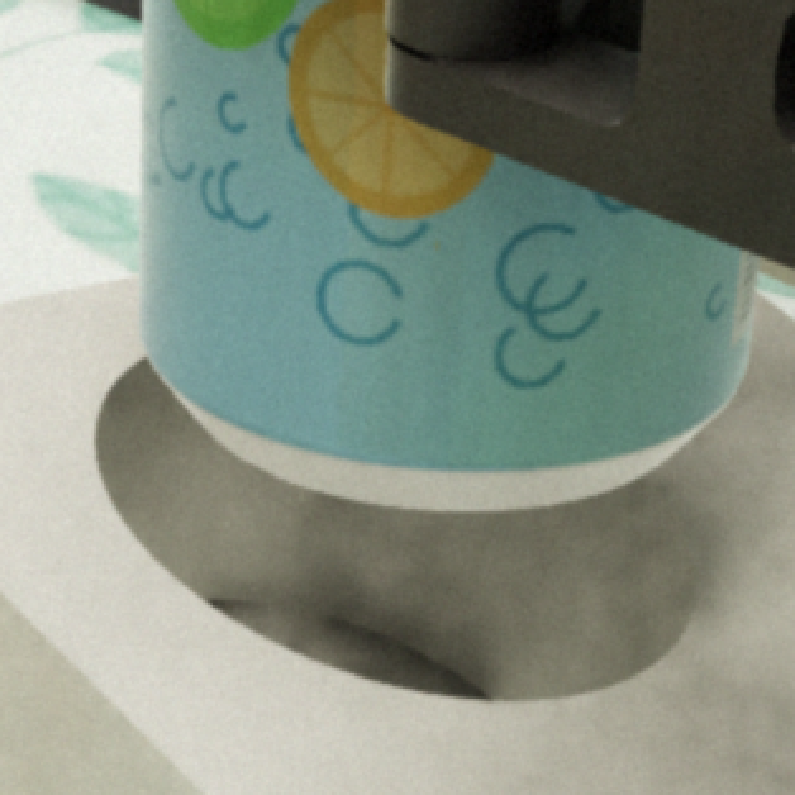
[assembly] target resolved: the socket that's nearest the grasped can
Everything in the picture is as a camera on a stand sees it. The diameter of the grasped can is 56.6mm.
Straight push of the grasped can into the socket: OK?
No. Tilt the grasped can's back end 14° right and 3° toward the camera, pivoting on its leading end. Move the grasped can 2.9 mm toward the camera. Then slide it straight in.
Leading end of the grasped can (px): (439, 395)
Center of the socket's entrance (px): (399, 499)
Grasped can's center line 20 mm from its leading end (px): (451, 197)
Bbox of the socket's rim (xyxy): [95, 324, 696, 700]
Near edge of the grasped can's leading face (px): (393, 514)
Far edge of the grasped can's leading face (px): (478, 292)
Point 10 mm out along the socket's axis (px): (429, 413)
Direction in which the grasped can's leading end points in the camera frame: [-0.05, 0.89, 0.46]
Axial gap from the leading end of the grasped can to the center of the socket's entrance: 10.6 mm
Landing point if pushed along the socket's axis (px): (407, 485)
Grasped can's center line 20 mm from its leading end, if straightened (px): (502, 214)
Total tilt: 14°
